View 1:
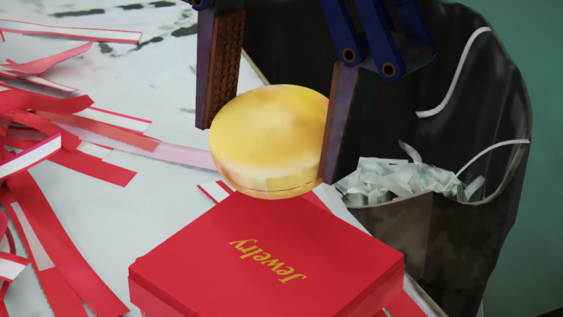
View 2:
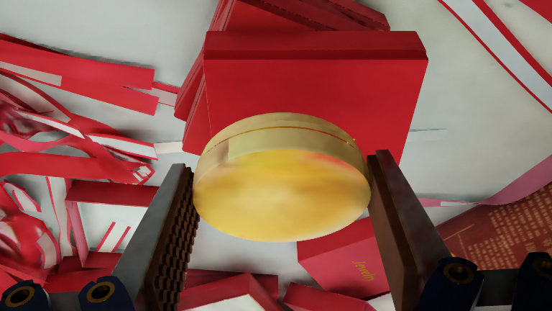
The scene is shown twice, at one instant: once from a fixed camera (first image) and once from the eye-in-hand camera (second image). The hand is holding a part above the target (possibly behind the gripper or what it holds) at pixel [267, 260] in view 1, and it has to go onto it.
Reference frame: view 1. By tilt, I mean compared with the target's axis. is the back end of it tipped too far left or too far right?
left

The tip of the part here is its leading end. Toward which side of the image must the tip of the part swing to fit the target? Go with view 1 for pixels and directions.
Left

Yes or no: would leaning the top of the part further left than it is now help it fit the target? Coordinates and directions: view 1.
no

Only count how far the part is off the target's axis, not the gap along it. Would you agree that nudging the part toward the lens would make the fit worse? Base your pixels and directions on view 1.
No

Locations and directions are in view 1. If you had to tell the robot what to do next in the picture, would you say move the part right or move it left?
I'd say move it left.

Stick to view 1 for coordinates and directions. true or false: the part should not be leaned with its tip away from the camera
true

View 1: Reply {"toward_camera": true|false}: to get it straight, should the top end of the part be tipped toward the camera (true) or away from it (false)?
{"toward_camera": false}

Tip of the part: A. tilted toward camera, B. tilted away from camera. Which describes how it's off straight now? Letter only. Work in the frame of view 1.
B
